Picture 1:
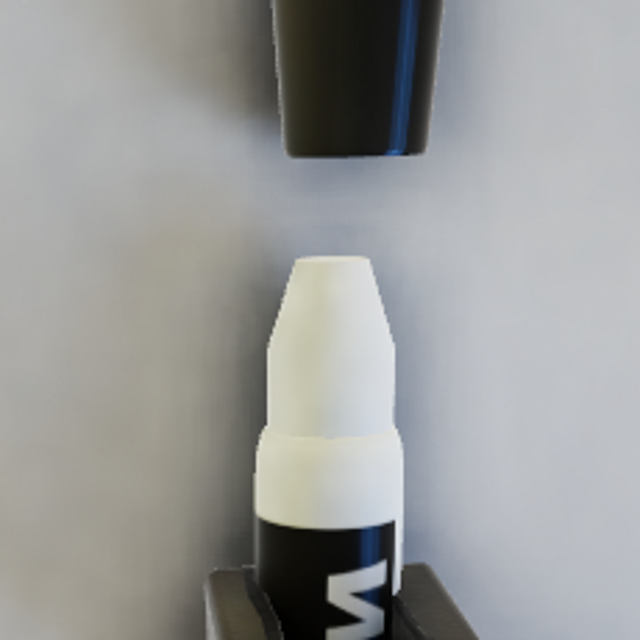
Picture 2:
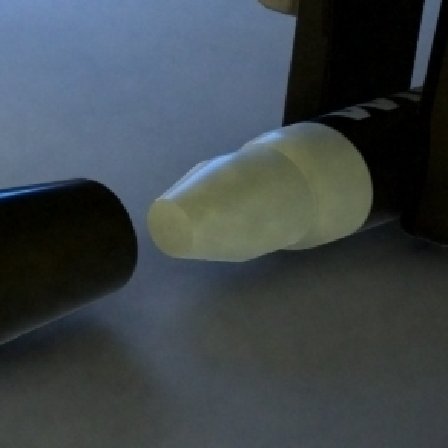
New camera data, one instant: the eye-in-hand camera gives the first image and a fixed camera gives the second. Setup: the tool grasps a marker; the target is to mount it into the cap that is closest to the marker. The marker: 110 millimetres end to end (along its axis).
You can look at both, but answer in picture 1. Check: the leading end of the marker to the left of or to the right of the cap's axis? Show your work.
Leading end at (332, 259), cap at (355, 152)
Gap along the axis ≈ 11.2 mm
Pushed straight in, it lands at (333, 152)
Its miss has a component of 21.5 px left
Scale that way ≈ 9.36 px/mm
Offset = 21.5 / 9.36 = 2.3 mm
Final answer: left

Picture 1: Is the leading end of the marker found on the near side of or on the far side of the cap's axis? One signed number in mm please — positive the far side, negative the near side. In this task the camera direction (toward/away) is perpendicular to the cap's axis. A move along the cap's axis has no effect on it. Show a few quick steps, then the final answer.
Picture 1: leading end at (332, 259), cap at (355, 152)
Picture 2: leading end at (169, 228), cap at (93, 235)
Let g be the gap along the axis, d the offset away from picture 1's camera, and s the offset to the right in picture 1
s ≈ -2.3 mm
In picture 1 it looks 11.2 mm out along the axis: 1.0 g - 0.03 d = 11.2
In picture 2 it looks 1.9 mm across the axis (down is positive): 0.74 d - 0.67 s = 1.9
Solving: g = 11.2 mm, d = 0.5 mm
Final answer: 0.5

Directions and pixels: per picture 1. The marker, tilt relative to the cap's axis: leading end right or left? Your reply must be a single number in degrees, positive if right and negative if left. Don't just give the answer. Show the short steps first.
Leading end at (332, 259)
30 mm back along its center line: (327, 521)
If it were straight, that would be at (328, 519)
The difference has a component of 0.6 px left
At about 8.49 px/mm, that's 0.6 / 8.49 = 0.1 mm
Its rear end leans asin(0.1 / 30) = 0° that way
Final answer: 0

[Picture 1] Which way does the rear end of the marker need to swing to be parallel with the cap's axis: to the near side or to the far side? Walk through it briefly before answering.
Leading end at (332, 259)
30 mm back along its center line: (327, 521)
If it were straight, that would be at (328, 519)
The difference has a component of 2.0 px to the near side
At about 2.41 px/mm, that's 2.0 / 2.41 = 0.8 mm
Its rear end leans asin(0.8 / 30) = 2° that way, so its leading end points to the far side
Final answer: far side
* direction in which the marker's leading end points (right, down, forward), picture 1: [-0.02, -0.95, -0.32]
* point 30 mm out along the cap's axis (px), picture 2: (255, 188)
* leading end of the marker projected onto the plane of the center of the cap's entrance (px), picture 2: (105, 247)

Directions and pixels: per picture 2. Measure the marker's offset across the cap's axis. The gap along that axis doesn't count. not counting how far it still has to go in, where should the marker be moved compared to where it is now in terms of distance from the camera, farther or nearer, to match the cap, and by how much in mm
farther, 1.4 mm

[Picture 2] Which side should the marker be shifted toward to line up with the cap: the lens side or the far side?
the far side
